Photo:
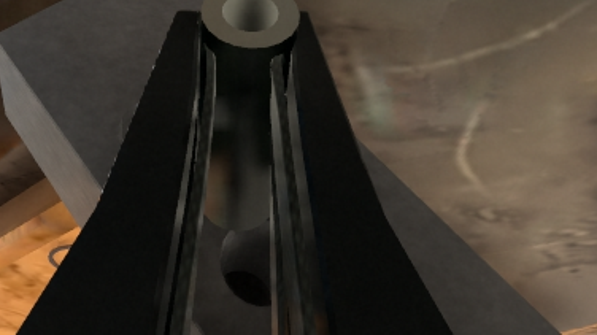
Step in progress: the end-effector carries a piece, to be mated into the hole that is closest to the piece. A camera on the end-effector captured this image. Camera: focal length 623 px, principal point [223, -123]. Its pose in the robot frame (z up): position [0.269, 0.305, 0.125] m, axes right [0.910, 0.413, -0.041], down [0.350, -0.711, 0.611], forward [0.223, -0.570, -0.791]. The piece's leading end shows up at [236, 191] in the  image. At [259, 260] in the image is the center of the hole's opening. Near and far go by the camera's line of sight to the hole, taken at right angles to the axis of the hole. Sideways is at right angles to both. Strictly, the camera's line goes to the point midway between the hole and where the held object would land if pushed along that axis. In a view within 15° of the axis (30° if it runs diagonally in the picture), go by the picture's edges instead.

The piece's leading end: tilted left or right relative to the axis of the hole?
right

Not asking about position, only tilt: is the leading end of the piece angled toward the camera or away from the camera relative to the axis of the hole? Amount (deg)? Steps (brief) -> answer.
Leading end at [236, 191]
30 mm back along its center line: [245, 71]
If it were straight, that would be at [263, 94]
The difference has a component of 16.3 px away from the camera
At about 5.74 px/mm, that's 16.3 / 5.74 = 2.8 mm
Its back end leans asin(2.8 / 30) = 5° that way, so its leading end points toward the camera
So: toward, 5°

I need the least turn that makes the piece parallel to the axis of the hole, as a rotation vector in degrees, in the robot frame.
[7, 2, -5]

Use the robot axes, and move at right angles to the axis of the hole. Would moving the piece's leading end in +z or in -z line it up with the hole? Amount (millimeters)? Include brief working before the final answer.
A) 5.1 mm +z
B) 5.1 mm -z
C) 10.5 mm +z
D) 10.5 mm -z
Move right ≈ 7.4 mm, along [0.91, 0.29, 0.31]
Move away from the camera ≈ -3.0 mm, along [0.29, 0.09, -0.95]
z: 7.4 × 0.31 + -3.0 × -0.95 = 5.1 mm
So: A

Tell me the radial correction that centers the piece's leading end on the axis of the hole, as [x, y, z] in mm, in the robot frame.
[5.9, 1.9, 5.1]

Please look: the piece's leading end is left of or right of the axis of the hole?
left

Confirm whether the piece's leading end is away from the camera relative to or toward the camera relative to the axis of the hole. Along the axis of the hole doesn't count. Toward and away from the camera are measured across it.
away

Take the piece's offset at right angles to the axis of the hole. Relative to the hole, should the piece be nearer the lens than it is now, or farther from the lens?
Nearer
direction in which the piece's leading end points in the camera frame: [-0.03, 0.86, 0.51]
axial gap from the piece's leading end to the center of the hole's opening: 14.4 mm
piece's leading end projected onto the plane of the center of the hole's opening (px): [227, 227]
